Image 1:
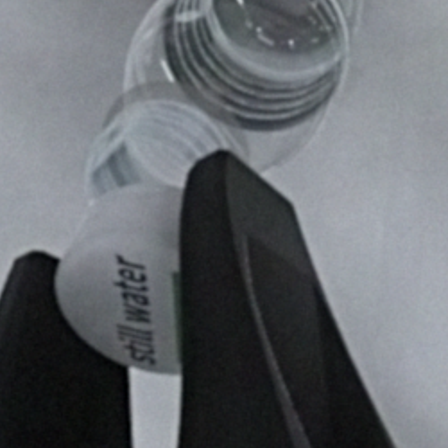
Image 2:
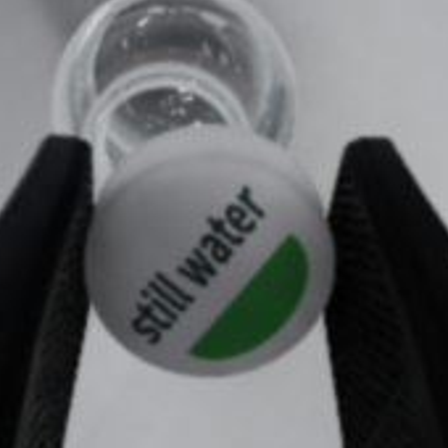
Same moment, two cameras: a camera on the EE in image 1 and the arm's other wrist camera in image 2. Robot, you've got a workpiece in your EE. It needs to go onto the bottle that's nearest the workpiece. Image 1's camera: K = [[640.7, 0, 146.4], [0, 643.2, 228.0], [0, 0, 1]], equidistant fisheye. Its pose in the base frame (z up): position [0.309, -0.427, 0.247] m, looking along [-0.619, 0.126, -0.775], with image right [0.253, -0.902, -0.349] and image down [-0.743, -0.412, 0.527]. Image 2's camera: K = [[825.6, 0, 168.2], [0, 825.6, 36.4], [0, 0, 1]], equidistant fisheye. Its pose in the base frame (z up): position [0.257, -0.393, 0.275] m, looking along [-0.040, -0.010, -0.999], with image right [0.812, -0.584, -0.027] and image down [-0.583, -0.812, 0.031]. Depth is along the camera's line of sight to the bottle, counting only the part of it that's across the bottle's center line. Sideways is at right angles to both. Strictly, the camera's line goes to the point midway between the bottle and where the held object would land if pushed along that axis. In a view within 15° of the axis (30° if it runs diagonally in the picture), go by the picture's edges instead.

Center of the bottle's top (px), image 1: (142, 197)
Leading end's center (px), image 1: (168, 261)
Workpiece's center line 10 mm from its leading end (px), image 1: (151, 305)
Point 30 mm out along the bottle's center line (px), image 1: (71, 296)
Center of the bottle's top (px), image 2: (165, 160)
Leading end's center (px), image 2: (208, 236)
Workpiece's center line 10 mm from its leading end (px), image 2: (209, 268)
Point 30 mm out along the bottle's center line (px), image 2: (156, 208)
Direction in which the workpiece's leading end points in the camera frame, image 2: [0.04, -0.17, 0.99]
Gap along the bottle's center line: 14.1 mm
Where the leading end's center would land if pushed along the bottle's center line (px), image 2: (207, 211)
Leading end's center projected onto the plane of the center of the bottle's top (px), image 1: (193, 217)

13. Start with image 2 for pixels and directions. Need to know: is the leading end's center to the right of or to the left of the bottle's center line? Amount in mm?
Right, 6.3 mm

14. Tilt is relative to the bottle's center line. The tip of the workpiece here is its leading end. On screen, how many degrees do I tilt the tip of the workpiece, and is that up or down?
8°, down

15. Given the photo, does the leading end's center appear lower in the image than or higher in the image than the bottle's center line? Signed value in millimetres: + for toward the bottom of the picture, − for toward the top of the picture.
7.8

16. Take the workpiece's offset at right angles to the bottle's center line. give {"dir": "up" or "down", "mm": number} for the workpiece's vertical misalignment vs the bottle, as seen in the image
{"dir": "down", "mm": 7.8}

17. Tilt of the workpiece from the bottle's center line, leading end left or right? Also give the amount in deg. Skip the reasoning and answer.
Right, 1°

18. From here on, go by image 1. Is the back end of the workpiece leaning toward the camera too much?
No

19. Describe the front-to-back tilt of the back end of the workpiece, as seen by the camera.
Leaning away from the camera
